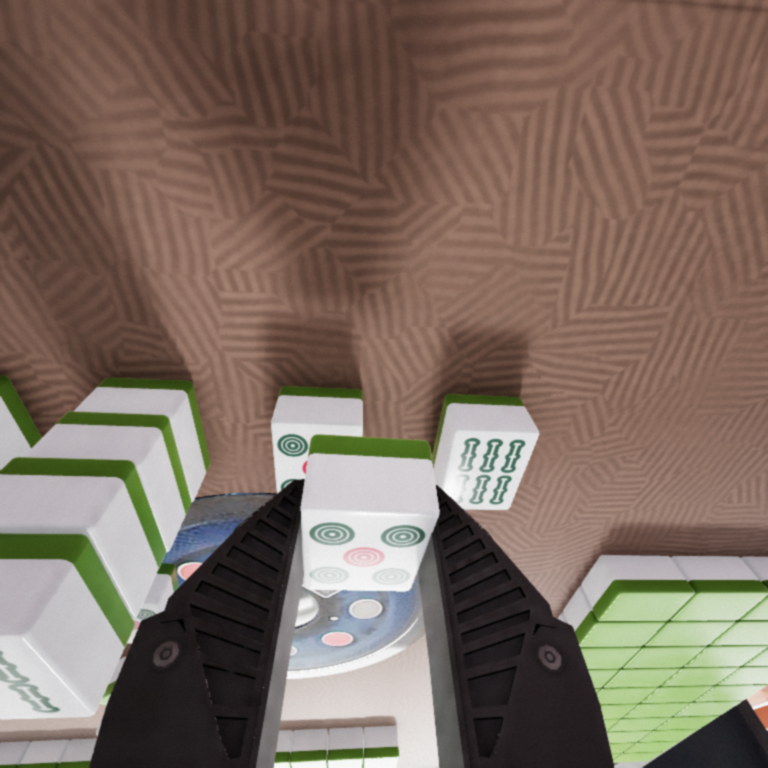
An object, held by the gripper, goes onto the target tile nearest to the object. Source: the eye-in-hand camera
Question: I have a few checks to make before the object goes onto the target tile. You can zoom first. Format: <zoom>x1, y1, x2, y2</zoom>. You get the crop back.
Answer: <zoom>160, 220, 590, 650</zoom>
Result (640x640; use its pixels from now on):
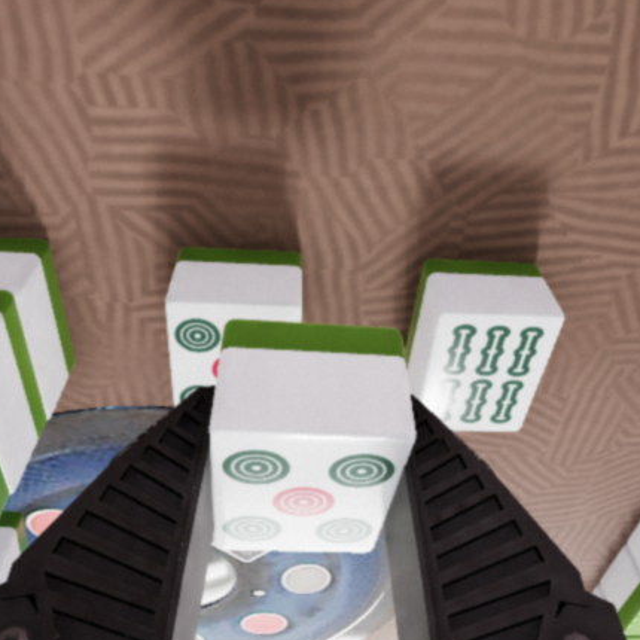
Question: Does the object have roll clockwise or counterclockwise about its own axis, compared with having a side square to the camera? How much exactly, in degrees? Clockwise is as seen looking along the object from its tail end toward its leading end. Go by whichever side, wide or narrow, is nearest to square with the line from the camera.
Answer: Clockwise, 4.4°
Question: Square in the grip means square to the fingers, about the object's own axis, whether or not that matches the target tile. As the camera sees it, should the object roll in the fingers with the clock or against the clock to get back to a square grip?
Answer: against the clock
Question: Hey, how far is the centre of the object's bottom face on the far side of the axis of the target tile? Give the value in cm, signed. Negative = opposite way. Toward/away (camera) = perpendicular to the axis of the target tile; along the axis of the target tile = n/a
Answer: -2.1
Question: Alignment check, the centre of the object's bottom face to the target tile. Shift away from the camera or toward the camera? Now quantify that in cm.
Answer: Away, 2.1 cm
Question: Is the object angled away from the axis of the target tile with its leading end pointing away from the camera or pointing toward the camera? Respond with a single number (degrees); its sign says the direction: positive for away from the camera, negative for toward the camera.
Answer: -7.1
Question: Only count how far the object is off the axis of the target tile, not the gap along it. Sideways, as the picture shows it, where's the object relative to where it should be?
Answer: Too far right
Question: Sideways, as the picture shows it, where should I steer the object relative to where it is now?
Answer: Further left
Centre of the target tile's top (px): (234,370)
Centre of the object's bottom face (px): (304,393)
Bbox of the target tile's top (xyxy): [162, 299, 303, 429]
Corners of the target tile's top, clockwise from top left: (162,299), (303,304), (292,429), (174,427)
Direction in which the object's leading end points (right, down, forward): [-0.03, -0.66, 0.76]
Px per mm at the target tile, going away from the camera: 2.5
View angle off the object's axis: 55.2°
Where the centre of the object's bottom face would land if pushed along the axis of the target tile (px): (303,316)
